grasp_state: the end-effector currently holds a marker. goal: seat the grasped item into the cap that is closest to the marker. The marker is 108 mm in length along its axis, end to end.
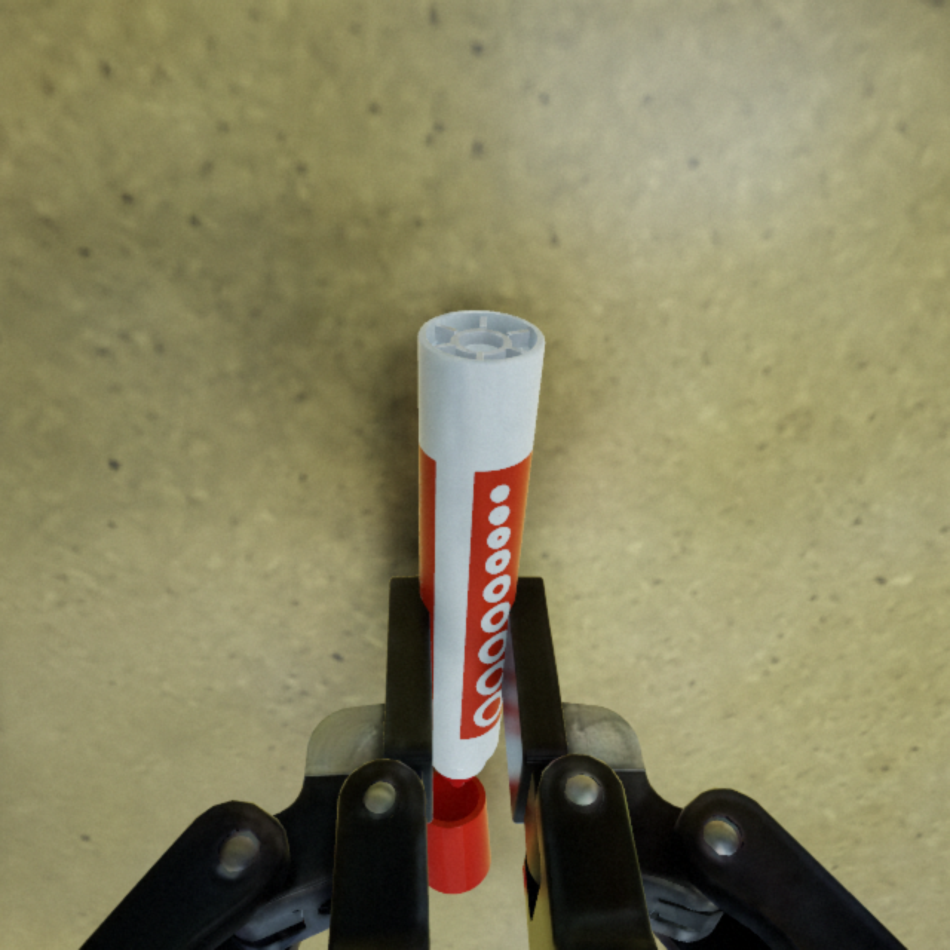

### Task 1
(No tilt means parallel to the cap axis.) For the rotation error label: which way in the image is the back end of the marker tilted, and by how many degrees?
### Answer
Right, 3.6°

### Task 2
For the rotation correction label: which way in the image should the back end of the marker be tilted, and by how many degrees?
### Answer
Left, 3.6°

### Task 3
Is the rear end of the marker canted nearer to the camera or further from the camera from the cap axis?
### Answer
Nearer

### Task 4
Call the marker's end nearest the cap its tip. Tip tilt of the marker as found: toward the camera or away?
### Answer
As found, the tip is tilted 6.4° away from the camera.

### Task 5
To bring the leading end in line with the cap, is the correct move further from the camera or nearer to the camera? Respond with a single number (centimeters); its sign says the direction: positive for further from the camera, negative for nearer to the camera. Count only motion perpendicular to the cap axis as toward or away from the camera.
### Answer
0.29

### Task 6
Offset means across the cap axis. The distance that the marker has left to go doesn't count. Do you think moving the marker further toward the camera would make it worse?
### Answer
Yes
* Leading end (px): (457, 781)
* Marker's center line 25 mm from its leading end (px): (461, 708)
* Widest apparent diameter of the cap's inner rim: 58 px
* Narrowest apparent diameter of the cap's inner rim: 48 px
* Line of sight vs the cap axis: 38.4°
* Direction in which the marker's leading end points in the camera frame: [-0.05, 0.82, 0.57]
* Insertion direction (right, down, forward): [0.03, 0.88, 0.48]
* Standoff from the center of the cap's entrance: 0.86 cm
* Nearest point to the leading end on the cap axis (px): (448, 770)
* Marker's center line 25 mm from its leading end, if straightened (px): (452, 698)
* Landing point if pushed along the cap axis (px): (458, 806)
